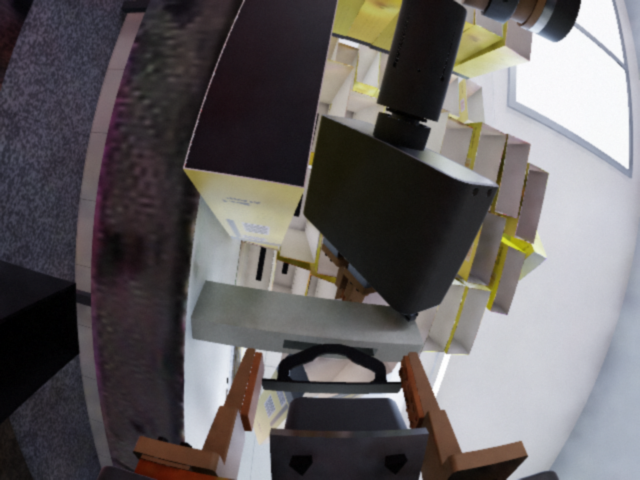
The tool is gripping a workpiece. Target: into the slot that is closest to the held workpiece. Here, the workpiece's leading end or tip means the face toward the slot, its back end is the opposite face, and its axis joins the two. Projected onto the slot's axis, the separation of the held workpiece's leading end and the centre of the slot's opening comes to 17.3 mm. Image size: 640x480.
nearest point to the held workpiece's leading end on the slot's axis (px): (333, 372)
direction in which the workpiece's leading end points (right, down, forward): [0.03, -0.60, 0.80]
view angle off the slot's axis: 50°
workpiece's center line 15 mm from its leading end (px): (332, 370)
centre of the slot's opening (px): (331, 349)
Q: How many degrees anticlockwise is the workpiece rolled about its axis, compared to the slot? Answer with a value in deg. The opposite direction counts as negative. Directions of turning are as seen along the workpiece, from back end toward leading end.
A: 11
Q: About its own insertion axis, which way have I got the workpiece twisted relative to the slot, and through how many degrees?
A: Counterclockwise, through 11 degrees.
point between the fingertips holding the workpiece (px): (331, 364)
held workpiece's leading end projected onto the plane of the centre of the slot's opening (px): (330, 320)
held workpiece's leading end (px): (332, 344)
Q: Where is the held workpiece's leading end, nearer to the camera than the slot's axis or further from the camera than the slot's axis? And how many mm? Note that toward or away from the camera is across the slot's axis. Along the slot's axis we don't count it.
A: nearer, 23.8 mm
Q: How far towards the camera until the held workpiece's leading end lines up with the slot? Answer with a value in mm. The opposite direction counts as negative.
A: -23.8
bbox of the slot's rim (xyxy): [282, 339, 378, 356]
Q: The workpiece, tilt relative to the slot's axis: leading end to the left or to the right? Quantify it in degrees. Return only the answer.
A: right, 5°
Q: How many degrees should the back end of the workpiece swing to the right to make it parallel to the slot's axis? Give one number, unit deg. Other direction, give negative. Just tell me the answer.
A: 5
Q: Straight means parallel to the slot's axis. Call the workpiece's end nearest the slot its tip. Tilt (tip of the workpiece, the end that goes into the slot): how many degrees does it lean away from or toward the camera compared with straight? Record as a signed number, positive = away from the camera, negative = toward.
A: -7°
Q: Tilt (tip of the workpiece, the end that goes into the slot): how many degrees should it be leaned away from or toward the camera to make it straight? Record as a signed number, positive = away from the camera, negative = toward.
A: 7°
